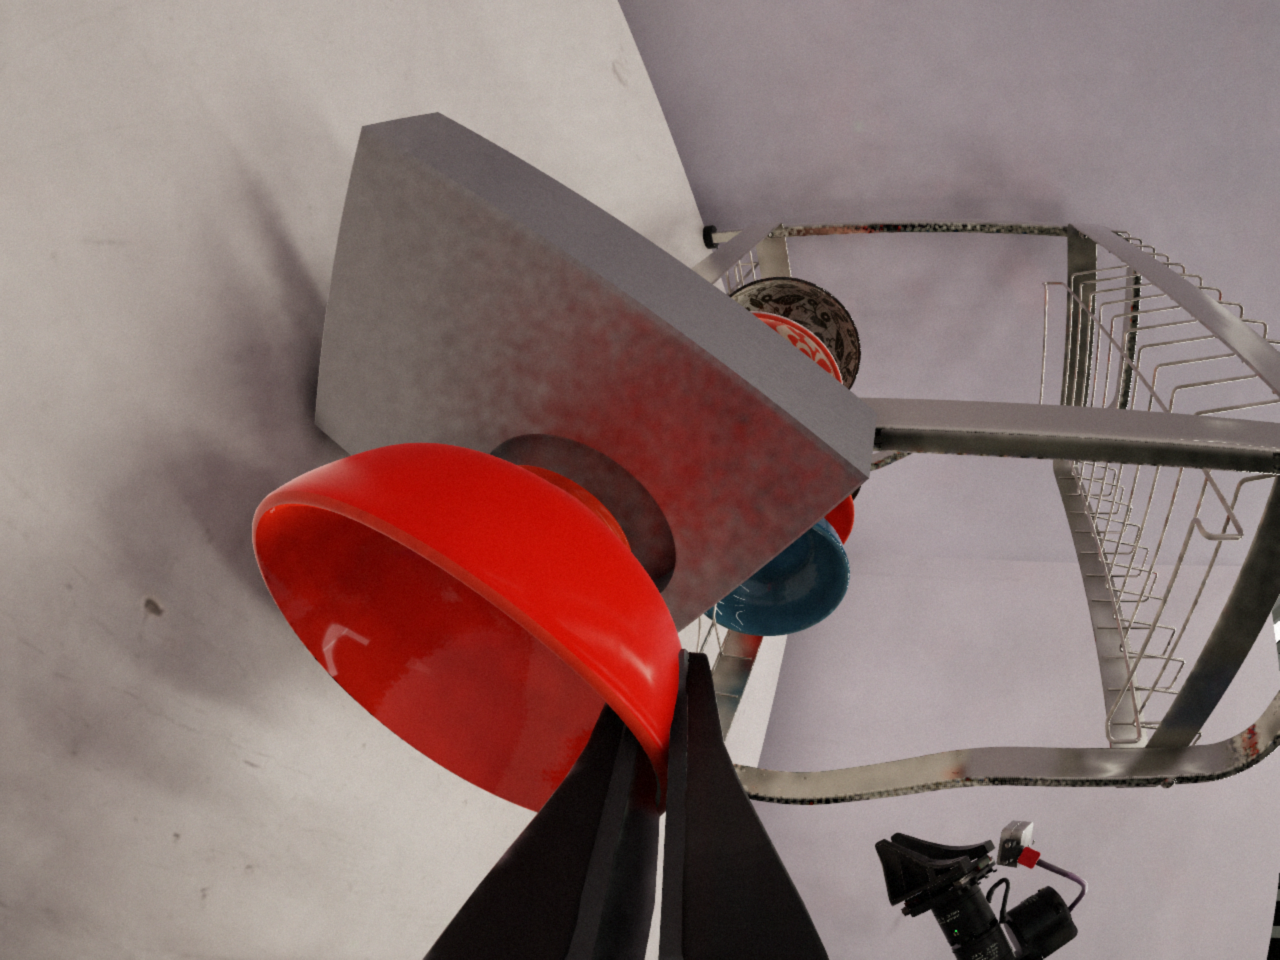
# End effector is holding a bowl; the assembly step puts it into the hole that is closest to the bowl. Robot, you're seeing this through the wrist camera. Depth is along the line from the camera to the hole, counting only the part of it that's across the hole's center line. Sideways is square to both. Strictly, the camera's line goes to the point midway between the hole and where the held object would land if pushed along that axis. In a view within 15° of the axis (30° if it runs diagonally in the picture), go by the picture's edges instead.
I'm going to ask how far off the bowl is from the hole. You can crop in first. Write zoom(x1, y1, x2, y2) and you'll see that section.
zoom(300, 290, 770, 760)
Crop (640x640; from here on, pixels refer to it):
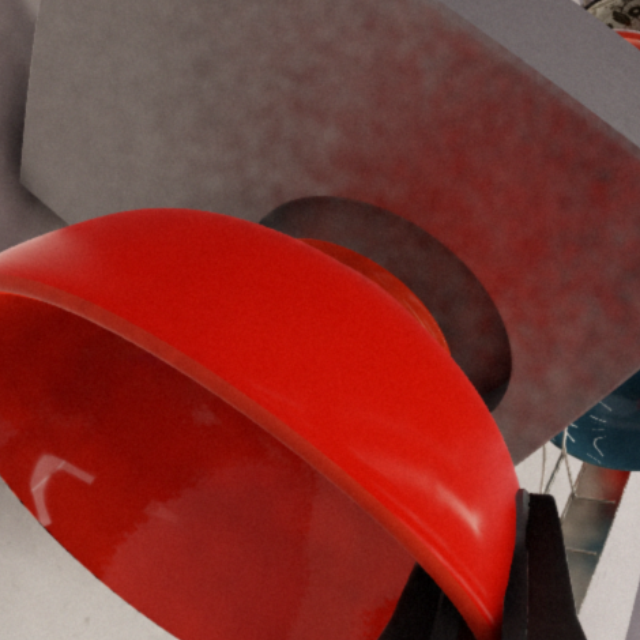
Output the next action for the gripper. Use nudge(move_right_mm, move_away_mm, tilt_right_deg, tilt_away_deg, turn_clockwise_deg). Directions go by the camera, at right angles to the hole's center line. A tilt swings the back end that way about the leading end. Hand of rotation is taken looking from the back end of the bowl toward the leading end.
nudge(2.9, -2.7, 0, 0, 0)
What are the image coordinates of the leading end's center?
(343, 336)
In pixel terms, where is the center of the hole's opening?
(369, 325)
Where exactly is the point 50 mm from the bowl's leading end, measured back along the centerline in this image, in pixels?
(206, 521)
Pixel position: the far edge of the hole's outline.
(319, 390)
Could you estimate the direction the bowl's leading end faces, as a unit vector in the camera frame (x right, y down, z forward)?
[0.38, -0.57, 0.73]
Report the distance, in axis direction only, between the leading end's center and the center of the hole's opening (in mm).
4.1 mm
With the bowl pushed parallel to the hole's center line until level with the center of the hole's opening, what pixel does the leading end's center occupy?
(353, 323)
